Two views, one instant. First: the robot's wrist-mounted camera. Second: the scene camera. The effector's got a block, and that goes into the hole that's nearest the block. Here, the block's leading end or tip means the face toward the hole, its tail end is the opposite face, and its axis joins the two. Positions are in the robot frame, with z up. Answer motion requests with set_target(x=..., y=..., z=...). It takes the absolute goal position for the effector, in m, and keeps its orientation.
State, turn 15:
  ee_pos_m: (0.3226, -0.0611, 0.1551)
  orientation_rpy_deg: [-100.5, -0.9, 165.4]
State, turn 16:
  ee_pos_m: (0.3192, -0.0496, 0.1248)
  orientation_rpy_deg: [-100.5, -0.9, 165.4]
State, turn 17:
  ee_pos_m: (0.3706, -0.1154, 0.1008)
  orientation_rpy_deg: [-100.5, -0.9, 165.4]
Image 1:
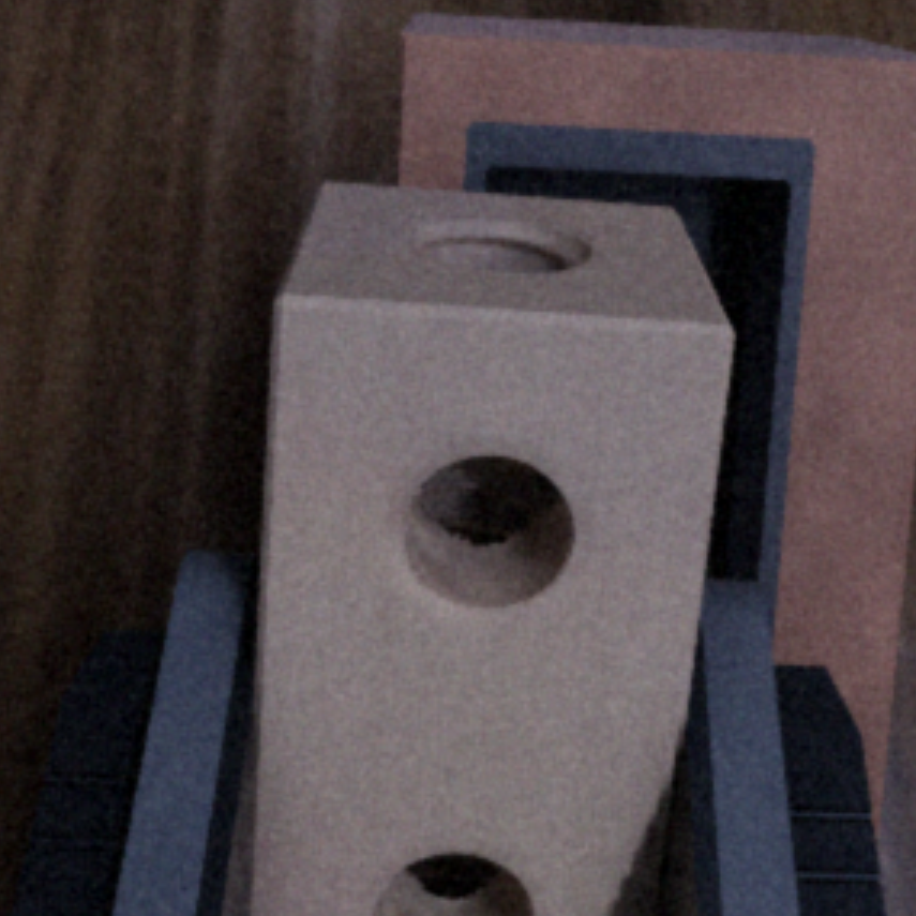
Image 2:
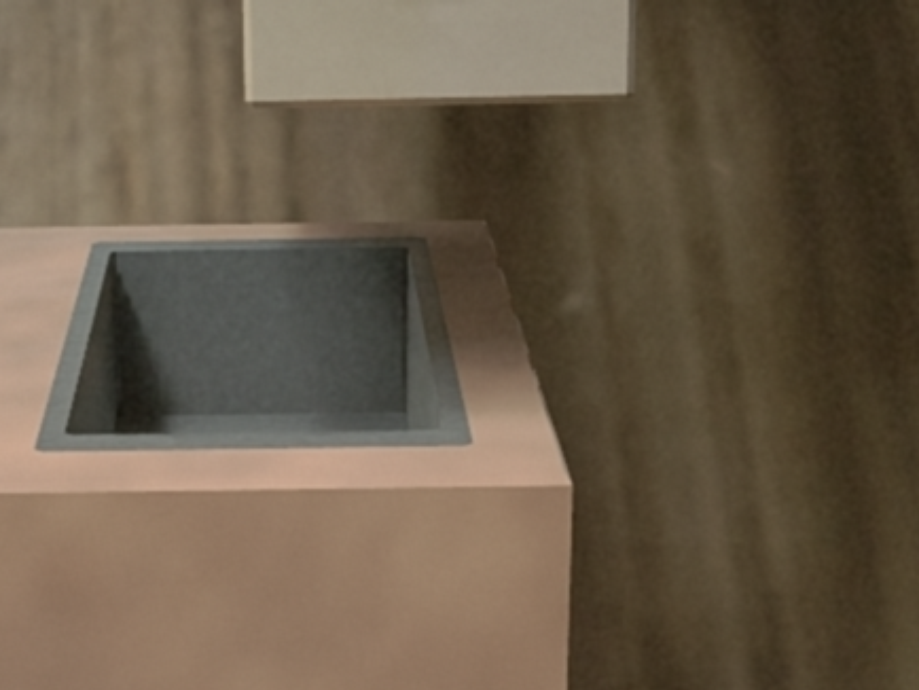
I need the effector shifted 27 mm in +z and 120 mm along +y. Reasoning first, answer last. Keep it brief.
Now at (0.3706, -0.1154, 0.1008)
Move by (0.0000, 0.1200, 0.0270)
x: 0.3706 + 0.0000 = 0.3706
y: -0.1154 + 0.1200 = 0.0046
z: 0.1008 + 0.0270 = 0.1278
Answer: set_target(x=0.3706, y=0.0046, z=0.1278)
